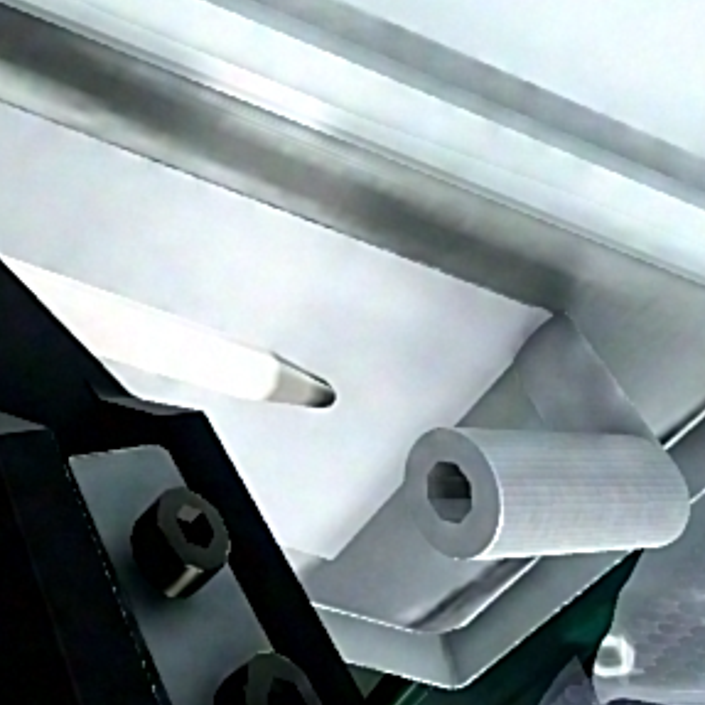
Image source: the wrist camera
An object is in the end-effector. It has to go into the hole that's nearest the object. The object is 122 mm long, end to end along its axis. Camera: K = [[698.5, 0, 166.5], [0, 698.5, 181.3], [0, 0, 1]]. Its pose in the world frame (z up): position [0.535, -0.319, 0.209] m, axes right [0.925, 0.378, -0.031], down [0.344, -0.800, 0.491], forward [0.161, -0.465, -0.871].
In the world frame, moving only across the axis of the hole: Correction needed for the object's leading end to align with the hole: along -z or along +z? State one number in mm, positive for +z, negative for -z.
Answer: 8.0
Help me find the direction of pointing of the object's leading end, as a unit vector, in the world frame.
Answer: [0.95, -0.20, -0.23]
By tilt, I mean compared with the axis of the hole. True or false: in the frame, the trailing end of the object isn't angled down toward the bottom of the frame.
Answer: True
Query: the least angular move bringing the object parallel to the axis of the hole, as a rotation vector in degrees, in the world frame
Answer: [3, 4, 11]
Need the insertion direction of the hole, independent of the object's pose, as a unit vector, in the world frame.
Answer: [0.95, 0.00, -0.31]
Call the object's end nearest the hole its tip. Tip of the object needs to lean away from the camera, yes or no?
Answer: No
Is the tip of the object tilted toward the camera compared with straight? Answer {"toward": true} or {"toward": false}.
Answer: {"toward": false}
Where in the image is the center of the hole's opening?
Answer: (448, 491)
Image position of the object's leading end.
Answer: (329, 397)
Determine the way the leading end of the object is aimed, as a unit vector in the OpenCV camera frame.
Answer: [0.81, 0.37, 0.45]
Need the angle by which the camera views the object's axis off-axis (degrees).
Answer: 46
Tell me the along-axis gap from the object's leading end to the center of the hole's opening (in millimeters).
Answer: 26.6
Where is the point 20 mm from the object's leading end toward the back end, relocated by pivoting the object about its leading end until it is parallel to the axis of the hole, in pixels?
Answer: (213, 390)
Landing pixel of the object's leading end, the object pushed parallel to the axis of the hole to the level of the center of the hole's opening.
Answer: (457, 404)
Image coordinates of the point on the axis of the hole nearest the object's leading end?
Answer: (317, 493)
